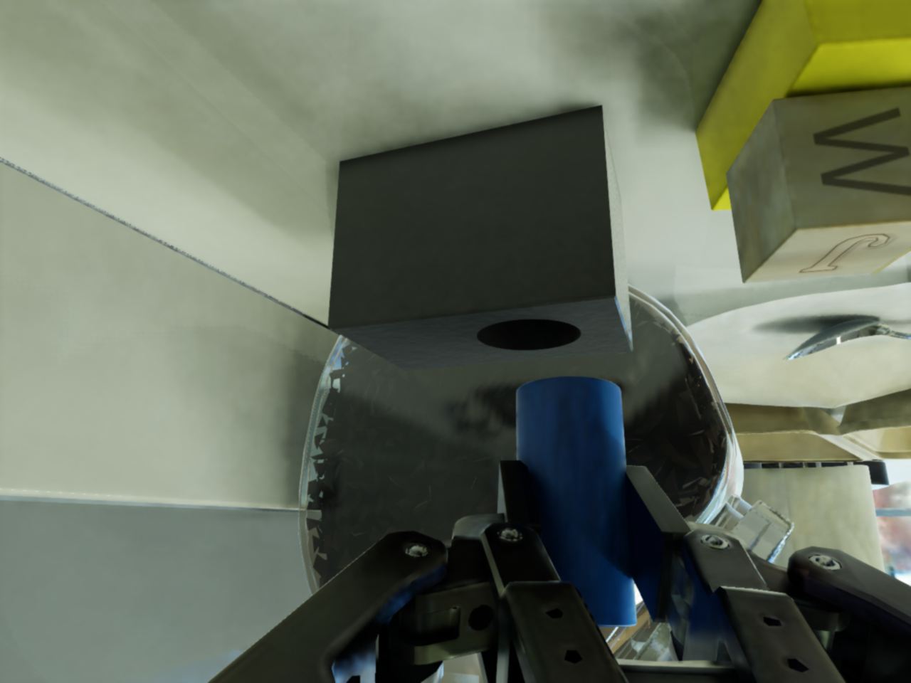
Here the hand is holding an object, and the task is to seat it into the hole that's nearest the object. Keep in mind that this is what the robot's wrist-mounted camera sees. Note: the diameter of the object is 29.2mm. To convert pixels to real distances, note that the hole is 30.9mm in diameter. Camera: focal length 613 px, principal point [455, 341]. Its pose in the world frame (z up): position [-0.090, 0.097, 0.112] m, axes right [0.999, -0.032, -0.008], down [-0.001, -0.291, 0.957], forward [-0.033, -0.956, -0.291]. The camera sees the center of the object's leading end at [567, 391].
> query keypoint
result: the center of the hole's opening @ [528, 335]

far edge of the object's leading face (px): [566, 404]
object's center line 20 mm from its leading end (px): [570, 462]
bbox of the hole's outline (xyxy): [477, 319, 580, 350]
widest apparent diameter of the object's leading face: 104 px
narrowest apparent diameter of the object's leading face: 29 px
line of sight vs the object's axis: 74°
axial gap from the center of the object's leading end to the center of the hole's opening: 17.9 mm
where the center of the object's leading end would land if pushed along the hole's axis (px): [565, 331]
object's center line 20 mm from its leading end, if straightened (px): [571, 462]

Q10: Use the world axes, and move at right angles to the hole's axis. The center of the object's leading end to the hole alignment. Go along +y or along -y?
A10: -y

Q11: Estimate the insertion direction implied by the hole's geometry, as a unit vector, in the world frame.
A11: [0.00, 0.00, -1.00]

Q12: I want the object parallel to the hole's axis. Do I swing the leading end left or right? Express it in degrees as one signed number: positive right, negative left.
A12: -1

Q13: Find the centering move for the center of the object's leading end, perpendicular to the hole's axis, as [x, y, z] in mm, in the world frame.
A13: [-10.2, -4.6, 0.0]

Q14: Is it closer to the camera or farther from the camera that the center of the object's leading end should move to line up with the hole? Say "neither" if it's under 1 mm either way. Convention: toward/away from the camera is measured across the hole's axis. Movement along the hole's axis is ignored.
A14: farther

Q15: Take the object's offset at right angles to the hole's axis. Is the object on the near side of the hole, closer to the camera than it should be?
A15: Yes

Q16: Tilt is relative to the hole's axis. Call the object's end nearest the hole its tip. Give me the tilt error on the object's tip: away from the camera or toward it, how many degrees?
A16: Away from the camera, 4°

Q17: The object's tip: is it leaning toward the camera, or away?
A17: away
